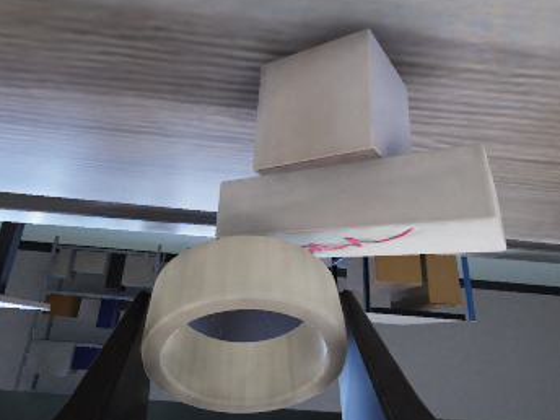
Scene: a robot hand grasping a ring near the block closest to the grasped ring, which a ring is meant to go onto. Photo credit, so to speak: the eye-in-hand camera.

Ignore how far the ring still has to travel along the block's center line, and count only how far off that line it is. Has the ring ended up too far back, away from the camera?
Yes
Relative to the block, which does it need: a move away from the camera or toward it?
toward
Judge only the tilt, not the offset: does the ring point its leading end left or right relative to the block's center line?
left
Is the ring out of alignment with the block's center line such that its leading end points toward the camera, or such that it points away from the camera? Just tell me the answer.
away
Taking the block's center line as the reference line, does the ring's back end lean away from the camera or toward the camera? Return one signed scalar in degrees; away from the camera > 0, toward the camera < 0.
-32
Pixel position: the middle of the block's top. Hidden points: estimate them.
(354, 245)
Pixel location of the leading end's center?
(245, 300)
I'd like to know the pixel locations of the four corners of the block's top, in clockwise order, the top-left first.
(212, 238), (497, 219), (509, 252), (271, 260)
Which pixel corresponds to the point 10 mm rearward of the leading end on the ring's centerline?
(245, 340)
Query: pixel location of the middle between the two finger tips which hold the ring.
(250, 311)
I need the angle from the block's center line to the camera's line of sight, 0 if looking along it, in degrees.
78°
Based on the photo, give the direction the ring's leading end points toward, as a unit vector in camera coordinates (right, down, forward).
[-0.03, -0.54, 0.84]
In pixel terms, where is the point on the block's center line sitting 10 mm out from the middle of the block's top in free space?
(355, 290)
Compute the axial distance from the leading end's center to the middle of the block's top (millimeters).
13 mm
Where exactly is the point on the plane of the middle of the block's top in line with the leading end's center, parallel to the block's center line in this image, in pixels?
(249, 242)
